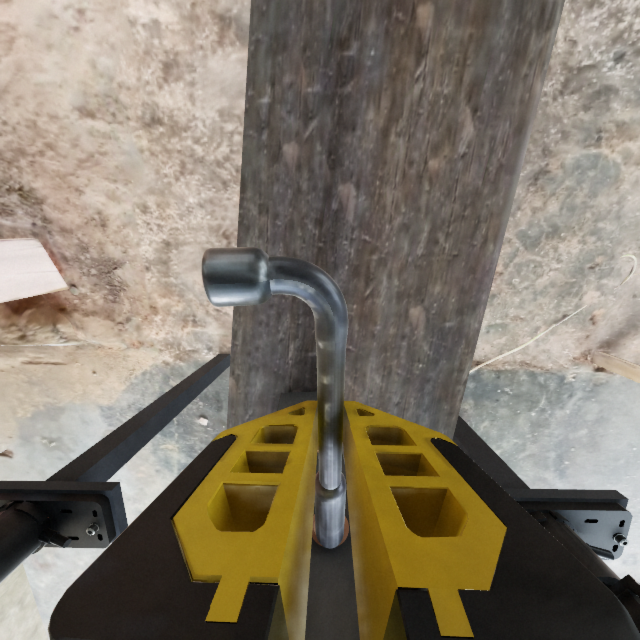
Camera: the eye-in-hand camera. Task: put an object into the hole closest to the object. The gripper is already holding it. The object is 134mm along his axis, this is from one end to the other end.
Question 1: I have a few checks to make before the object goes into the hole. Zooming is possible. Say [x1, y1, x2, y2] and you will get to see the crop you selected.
[230, 410, 430, 610]
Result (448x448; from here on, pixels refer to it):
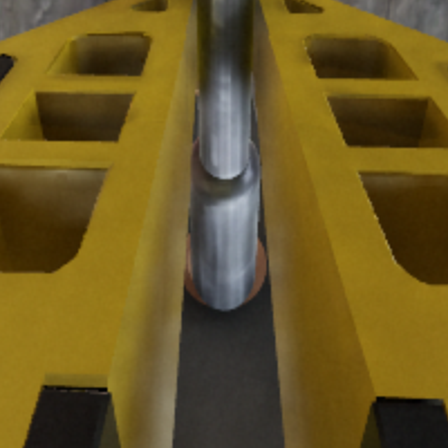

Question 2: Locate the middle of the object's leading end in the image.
(223, 271)

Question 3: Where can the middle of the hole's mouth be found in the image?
(222, 260)

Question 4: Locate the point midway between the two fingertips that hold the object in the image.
(225, 4)

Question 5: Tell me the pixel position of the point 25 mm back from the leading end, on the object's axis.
(221, 201)

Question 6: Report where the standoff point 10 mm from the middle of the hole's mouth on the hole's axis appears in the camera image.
(222, 223)

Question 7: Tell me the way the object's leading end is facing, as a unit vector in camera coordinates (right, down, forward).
[0.03, 0.92, 0.39]

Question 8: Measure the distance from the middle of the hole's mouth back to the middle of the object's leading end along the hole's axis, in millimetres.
2.2

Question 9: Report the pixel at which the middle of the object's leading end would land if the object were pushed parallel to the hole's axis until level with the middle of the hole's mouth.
(223, 279)

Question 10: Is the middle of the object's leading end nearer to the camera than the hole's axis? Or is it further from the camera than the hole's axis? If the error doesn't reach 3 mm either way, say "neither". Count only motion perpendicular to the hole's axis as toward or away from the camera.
nearer

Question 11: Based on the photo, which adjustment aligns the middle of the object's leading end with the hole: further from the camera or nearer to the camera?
further

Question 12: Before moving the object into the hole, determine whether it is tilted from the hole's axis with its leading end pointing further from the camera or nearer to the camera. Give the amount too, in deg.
13 degrees further

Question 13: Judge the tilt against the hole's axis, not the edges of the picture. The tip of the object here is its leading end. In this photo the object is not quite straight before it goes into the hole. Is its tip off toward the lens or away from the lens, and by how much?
Away from the lens, 13°
